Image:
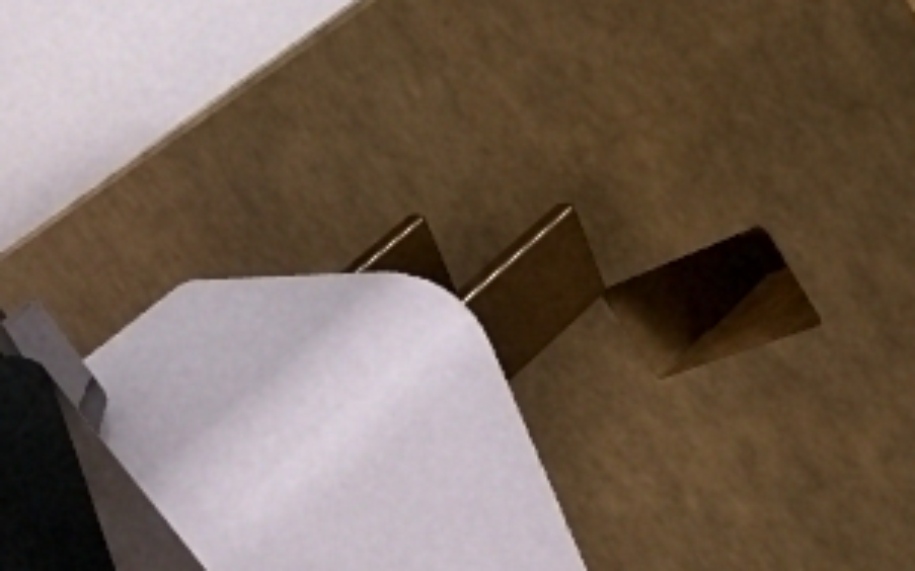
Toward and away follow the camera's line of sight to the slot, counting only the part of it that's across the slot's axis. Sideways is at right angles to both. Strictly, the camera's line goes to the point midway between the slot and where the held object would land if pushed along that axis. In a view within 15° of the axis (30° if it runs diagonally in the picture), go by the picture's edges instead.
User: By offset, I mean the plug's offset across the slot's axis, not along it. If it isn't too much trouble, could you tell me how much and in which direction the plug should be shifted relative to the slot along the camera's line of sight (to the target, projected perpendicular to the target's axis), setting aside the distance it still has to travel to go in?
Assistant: 5.9 mm toward the camera

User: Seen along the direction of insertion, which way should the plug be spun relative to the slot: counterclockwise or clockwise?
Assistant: It should be spun counterclockwise.

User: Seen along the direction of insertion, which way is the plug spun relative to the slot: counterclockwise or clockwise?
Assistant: It's spun clockwise.

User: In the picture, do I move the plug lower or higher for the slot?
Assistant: Move it lower in the picture.
